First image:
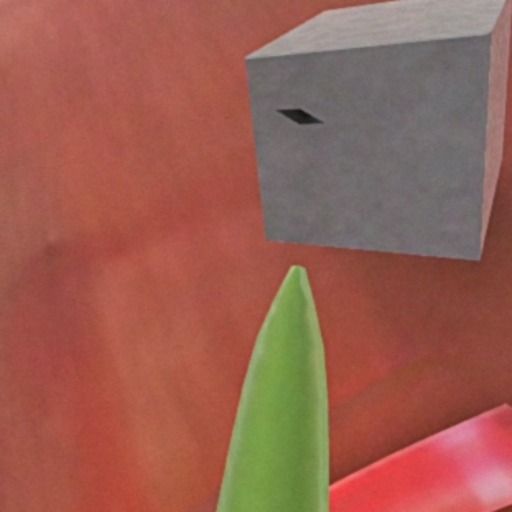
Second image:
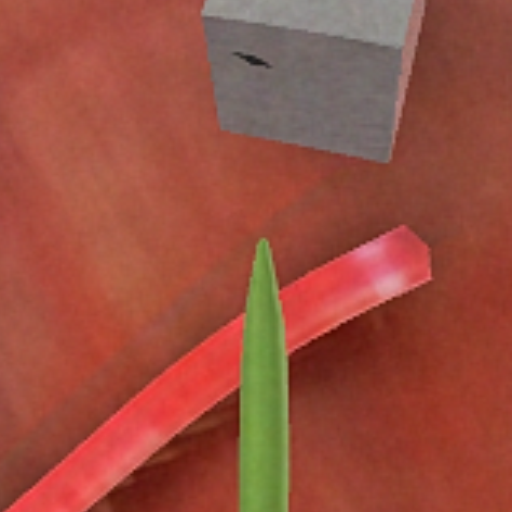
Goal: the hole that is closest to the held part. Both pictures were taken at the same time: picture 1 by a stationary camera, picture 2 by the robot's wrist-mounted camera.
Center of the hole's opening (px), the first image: x=299, y=116
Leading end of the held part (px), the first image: x=298, y=265
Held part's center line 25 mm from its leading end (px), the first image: x=277, y=459
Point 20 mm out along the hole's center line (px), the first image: x=241, y=169
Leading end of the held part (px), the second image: x=263, y=239
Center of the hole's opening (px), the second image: x=253, y=60
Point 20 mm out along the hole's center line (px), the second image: x=216, y=163
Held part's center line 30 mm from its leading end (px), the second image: x=264, y=441
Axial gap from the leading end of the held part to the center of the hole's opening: 26 mm
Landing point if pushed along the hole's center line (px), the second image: x=304, y=102
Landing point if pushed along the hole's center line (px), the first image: x=360, y=173
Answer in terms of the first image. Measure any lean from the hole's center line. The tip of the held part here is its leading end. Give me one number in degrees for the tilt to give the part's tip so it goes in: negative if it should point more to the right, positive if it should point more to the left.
-15°
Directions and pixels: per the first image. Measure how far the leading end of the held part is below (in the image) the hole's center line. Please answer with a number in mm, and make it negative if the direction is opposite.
6
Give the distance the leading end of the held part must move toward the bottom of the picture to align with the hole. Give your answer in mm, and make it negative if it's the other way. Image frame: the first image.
-6
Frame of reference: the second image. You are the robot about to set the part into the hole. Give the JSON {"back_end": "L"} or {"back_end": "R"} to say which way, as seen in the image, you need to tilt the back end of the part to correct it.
{"back_end": "L"}
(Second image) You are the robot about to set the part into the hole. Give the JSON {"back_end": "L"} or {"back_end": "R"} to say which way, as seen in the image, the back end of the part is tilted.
{"back_end": "R"}
